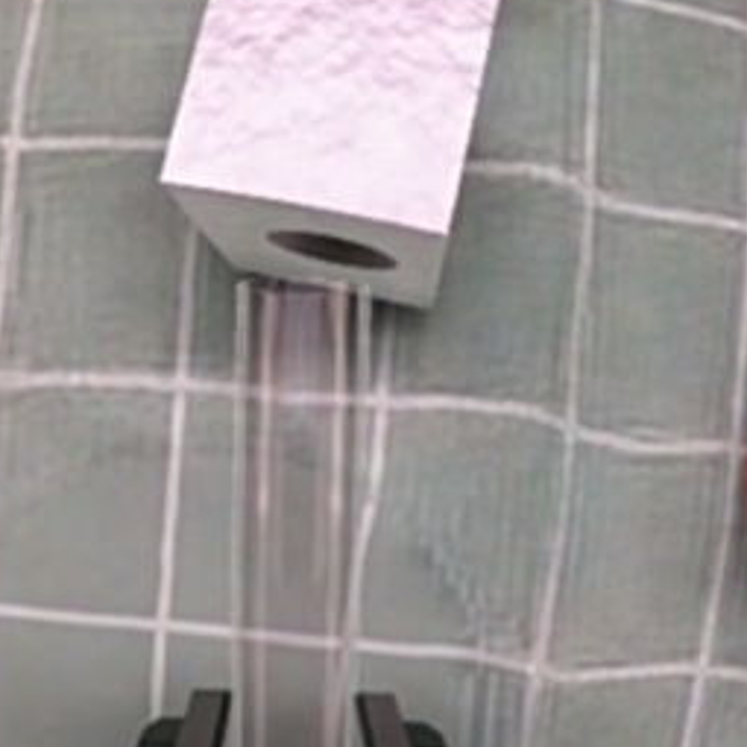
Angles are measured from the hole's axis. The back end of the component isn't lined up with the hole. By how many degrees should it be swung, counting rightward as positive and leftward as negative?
-11°
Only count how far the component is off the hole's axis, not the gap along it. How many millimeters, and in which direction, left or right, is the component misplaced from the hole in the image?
2.9 mm, left
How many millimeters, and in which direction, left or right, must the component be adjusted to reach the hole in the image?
2.9 mm, right
